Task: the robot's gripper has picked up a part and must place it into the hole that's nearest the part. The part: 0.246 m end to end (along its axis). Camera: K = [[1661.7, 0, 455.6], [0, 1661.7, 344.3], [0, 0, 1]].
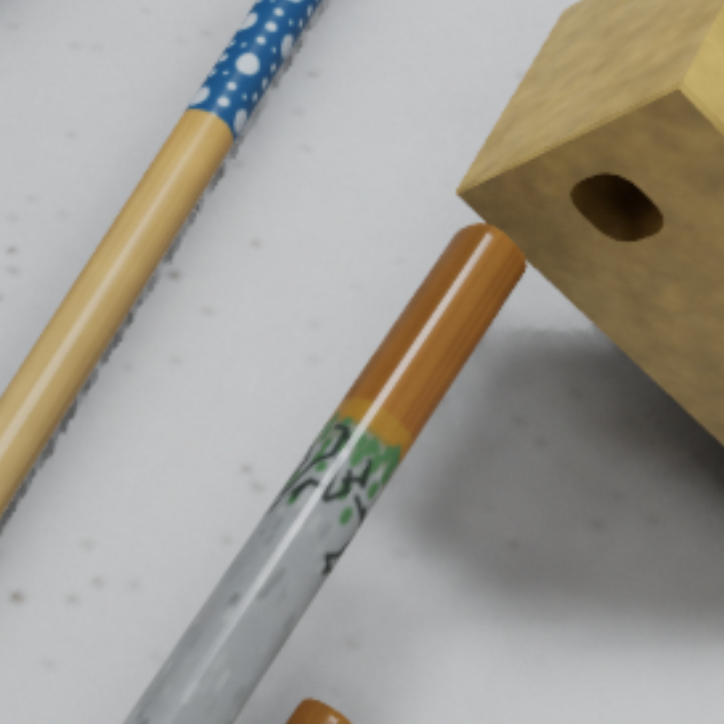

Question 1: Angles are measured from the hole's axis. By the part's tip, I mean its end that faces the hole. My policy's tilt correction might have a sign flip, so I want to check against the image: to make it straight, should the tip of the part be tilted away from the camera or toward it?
The tip should be tilted away from the camera.
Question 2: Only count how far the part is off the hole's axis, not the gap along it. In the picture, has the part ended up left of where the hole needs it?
Yes
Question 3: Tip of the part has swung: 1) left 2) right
2
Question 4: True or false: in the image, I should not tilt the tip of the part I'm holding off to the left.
False
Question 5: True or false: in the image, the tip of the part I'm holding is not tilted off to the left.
True
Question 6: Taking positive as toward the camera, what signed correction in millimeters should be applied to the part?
+5 mm
